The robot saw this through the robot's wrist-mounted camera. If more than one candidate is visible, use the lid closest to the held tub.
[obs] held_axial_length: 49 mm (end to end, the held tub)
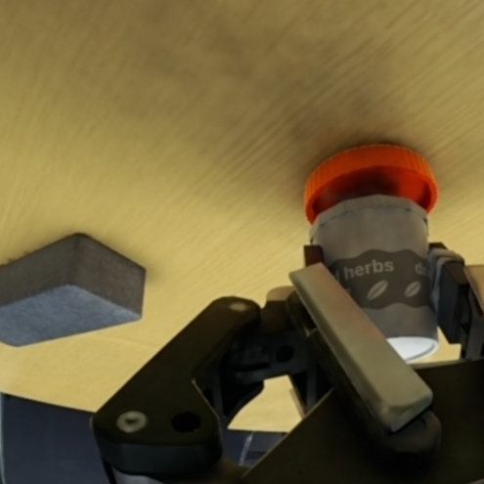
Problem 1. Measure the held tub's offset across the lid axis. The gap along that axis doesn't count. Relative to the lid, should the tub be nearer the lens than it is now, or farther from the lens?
Nearer

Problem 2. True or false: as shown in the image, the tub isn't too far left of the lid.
False

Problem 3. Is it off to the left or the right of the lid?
left
